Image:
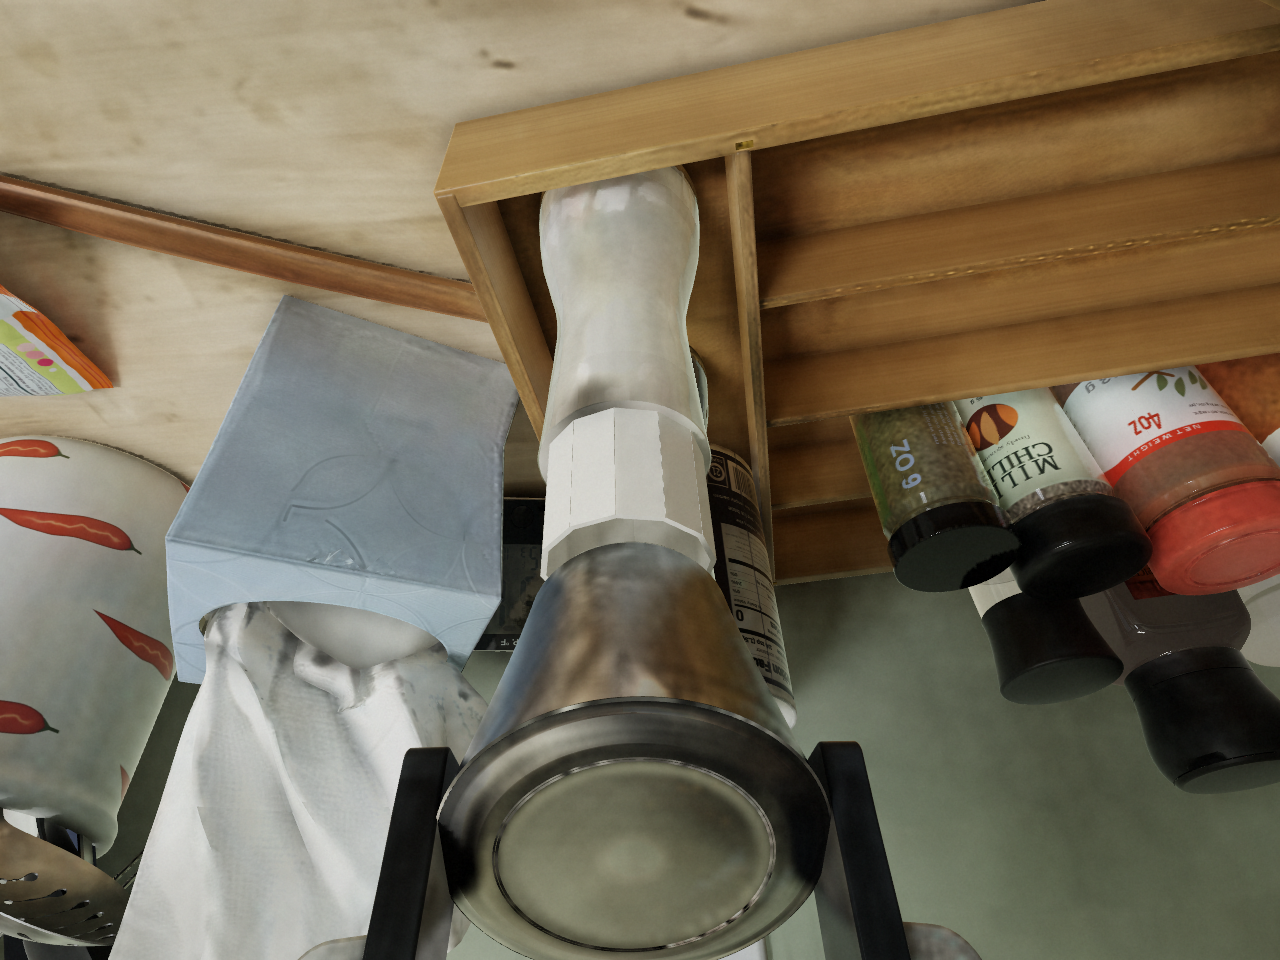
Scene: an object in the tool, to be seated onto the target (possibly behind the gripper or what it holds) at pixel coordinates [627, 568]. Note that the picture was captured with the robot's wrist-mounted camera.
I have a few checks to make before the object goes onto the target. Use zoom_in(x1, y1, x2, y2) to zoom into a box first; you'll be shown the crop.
zoom_in(290, 380, 870, 960)
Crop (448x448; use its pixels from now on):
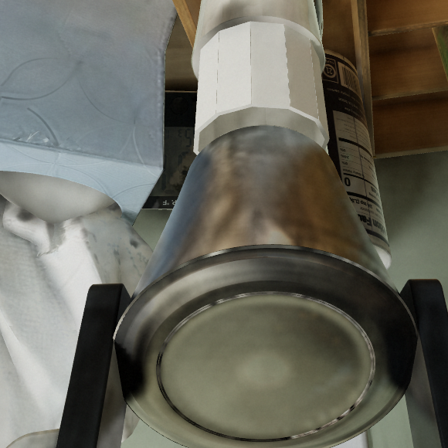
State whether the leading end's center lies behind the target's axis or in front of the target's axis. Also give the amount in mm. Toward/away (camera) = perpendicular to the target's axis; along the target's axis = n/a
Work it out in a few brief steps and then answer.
Leading end at (262, 191), target at (261, 145)
Gap along the axis ≈ 11.9 mm
Pushed straight on, it lands at (261, 158)
Its miss has a component of 13.8 px away from the viewer
Scale that way ≈ 1.7 px/mm
Offset = 13.8 / 1.7 = 8.1 mm
=> 8.1 mm behind
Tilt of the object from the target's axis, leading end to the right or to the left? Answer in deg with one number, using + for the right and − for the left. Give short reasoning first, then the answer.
Leading end at (262, 191)
50 mm back along its center line: (266, 327)
If it were straight, that would be at (267, 371)
The difference has a component of 0.1 px to the right
At about 4.21 px/mm, that's 0.1 / 4.21 = 0.0 mm
Its tail end leans asin(0.0 / 50) = 0° that way
=> 0
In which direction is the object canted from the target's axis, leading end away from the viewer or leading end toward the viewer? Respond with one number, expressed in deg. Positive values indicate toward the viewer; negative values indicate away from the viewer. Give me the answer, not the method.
-25
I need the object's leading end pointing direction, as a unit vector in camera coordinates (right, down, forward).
[-0.03, -0.42, 0.91]
